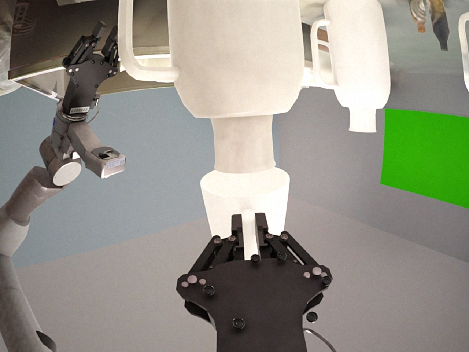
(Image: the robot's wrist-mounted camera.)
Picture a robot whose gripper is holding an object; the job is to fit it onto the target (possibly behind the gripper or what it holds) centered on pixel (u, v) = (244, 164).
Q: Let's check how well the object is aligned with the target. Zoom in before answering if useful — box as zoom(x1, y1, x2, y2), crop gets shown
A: zoom(200, 130, 350, 280)
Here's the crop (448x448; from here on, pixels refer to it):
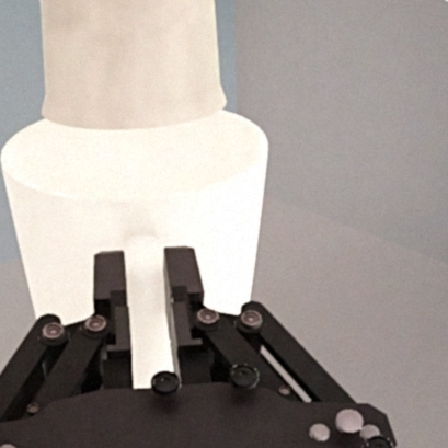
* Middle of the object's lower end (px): (133, 142)
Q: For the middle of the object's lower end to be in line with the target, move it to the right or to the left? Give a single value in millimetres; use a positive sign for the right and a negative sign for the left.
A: +0.7
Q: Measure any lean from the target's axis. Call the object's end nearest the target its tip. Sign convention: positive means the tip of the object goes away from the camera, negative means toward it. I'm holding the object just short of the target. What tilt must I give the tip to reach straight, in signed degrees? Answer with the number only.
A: 4
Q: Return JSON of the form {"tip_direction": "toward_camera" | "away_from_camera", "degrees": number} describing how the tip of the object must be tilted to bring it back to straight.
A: {"tip_direction": "away_from_camera", "degrees": 4}
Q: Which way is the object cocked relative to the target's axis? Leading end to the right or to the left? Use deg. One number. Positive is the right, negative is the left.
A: 0
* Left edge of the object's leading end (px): (2, 149)
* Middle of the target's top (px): (133, 103)
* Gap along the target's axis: 13.7 mm
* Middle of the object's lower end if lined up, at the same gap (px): (135, 142)
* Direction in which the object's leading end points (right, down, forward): [-0.07, -0.93, -0.35]
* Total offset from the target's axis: 0.9 mm
